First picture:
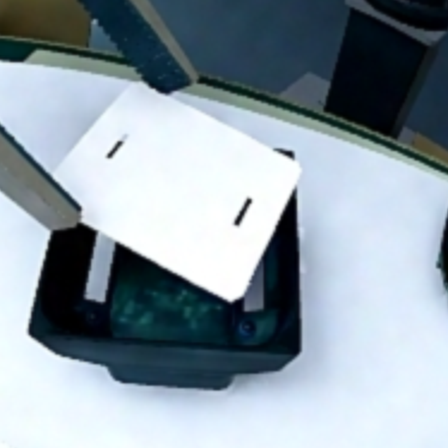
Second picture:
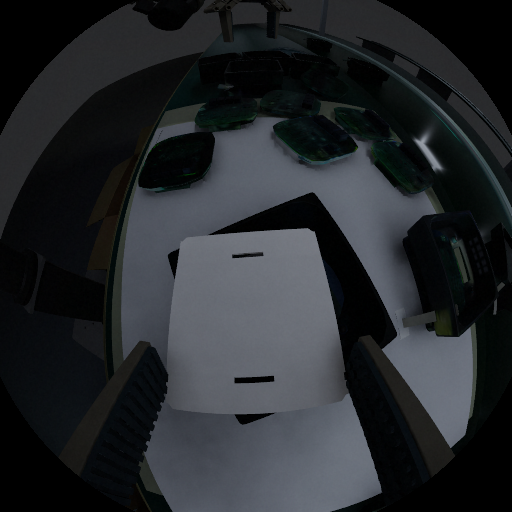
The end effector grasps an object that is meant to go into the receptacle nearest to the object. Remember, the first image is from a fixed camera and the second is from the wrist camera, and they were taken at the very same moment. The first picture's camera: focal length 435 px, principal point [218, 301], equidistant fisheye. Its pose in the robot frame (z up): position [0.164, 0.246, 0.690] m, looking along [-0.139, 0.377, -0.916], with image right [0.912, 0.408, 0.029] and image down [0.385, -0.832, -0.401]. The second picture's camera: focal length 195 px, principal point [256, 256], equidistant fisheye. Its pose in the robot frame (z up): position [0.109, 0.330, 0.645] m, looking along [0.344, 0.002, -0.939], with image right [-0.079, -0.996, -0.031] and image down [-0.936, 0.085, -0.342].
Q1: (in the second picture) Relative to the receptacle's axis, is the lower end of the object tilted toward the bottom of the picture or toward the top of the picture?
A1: down

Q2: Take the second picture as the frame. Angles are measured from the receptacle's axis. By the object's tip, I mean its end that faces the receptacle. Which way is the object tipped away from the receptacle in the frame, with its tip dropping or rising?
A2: dropping

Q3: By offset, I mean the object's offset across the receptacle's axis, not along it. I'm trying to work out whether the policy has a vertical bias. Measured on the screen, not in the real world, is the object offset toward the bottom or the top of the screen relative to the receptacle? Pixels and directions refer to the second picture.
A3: Bottom

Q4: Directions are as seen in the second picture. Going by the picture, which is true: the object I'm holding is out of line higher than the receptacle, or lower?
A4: lower

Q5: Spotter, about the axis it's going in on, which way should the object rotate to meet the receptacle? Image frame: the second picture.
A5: Counterclockwise

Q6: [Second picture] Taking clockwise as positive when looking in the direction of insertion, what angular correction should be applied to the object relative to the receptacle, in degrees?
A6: -22°

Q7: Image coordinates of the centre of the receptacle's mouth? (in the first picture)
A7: [172, 229]

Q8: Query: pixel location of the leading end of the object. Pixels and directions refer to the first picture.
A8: [178, 178]

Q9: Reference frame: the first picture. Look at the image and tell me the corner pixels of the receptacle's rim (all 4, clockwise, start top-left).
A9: [82, 144], [289, 153], [295, 348], [32, 330]

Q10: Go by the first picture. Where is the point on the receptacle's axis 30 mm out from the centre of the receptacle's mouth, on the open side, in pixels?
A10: [166, 175]

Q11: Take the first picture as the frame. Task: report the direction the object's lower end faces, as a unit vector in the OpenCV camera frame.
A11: [-0.23, 0.30, 0.93]

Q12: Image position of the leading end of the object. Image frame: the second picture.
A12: [250, 312]

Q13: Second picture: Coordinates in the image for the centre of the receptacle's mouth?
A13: [285, 300]

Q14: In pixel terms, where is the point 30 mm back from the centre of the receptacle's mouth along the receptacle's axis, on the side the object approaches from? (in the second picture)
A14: [297, 288]

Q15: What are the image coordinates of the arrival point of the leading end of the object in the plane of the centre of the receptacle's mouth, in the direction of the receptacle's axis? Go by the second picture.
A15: [251, 313]

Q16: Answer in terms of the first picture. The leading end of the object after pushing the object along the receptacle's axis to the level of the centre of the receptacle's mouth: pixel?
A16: [180, 194]

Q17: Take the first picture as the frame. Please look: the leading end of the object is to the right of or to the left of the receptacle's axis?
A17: right

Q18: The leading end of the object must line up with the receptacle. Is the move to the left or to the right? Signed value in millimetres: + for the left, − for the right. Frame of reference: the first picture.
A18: 4
